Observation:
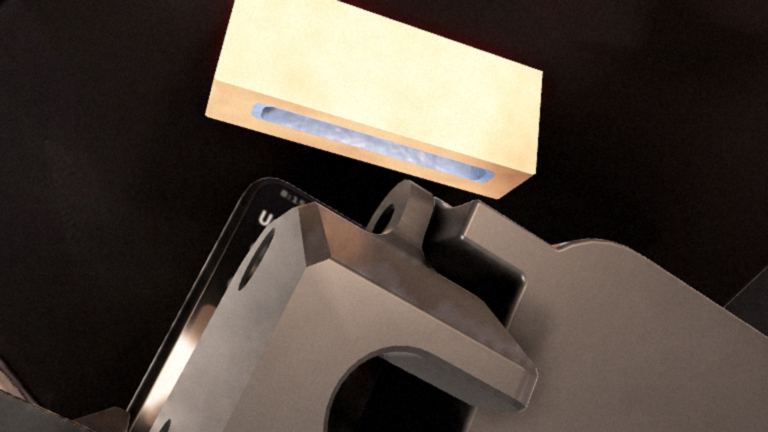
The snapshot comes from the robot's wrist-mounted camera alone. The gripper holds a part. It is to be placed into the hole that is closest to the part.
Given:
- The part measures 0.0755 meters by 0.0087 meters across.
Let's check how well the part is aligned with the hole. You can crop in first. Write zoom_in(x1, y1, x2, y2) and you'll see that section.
zoom_in(240, 0, 660, 420)
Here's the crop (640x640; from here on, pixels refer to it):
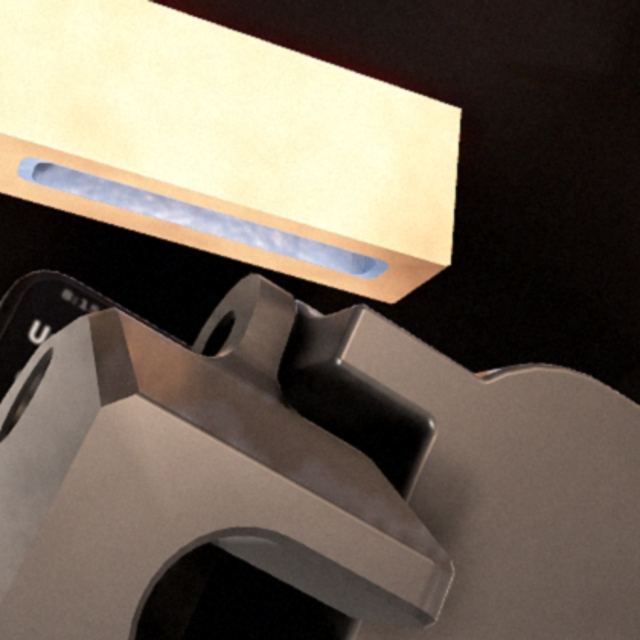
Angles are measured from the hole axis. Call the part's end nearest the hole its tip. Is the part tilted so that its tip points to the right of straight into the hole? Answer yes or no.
yes
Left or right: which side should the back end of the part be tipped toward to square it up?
Right
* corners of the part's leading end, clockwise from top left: x=51, y=261, x=330, y=423, x=310, y=434, x=38, y=277
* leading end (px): x=188, y=352
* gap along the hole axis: 30.0 mm
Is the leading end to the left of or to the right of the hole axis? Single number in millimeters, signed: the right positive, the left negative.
0.0
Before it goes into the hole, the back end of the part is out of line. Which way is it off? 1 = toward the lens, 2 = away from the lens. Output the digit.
1
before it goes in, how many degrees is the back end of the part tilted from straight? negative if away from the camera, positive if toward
+10°
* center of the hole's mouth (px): x=209, y=221
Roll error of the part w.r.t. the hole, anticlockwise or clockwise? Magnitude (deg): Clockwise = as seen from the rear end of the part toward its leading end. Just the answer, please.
6° clockwise
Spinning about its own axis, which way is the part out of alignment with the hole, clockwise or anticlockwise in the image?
It's out clockwise.
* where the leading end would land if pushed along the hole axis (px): x=209, y=222
